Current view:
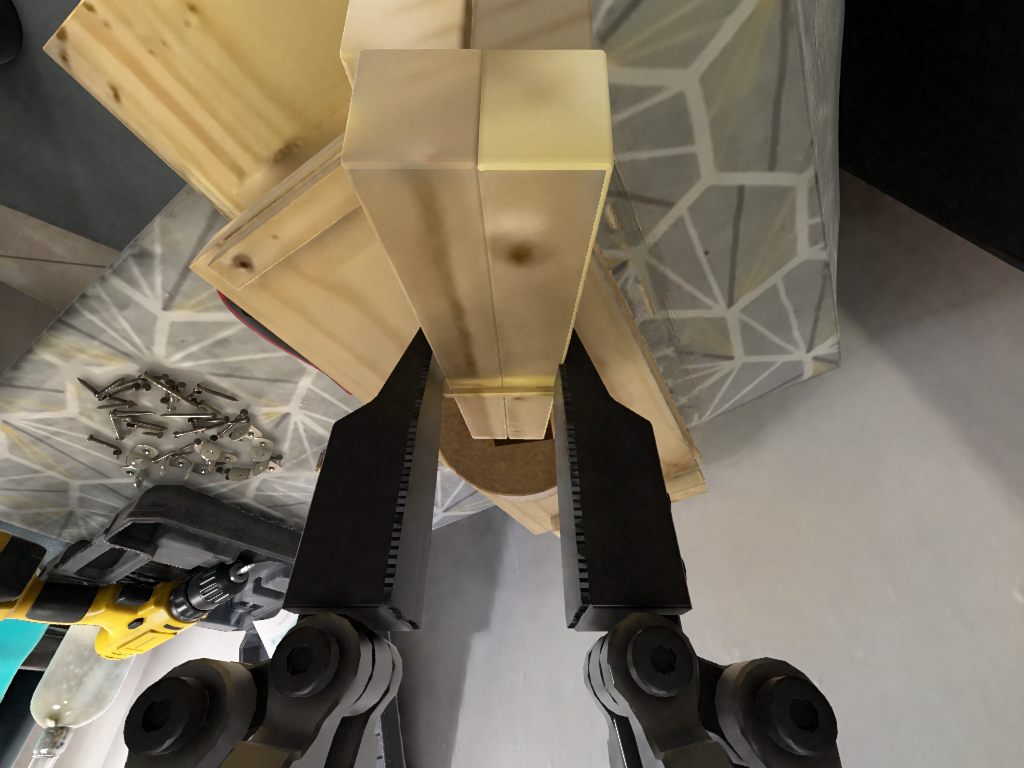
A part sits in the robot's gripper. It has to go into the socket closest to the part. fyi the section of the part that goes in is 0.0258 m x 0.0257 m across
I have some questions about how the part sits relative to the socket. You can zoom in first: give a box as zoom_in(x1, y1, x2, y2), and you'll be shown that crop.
zoom_in(330, 220, 600, 490)
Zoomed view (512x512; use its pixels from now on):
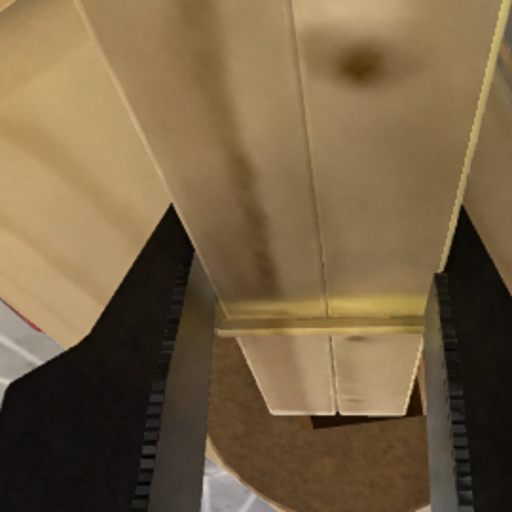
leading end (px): (332, 343)
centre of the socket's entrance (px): (351, 354)
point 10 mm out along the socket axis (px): (347, 340)
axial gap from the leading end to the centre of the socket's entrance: 15.6 mm
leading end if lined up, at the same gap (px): (344, 331)
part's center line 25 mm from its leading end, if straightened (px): (316, 298)
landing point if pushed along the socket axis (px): (339, 365)
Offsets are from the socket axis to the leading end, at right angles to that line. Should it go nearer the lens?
No
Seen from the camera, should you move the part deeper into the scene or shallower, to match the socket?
Deeper
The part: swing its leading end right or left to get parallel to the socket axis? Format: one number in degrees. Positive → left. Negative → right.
-4
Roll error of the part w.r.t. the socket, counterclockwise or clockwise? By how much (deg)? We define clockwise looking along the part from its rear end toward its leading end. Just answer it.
7° clockwise
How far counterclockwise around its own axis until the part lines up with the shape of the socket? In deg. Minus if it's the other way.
+7
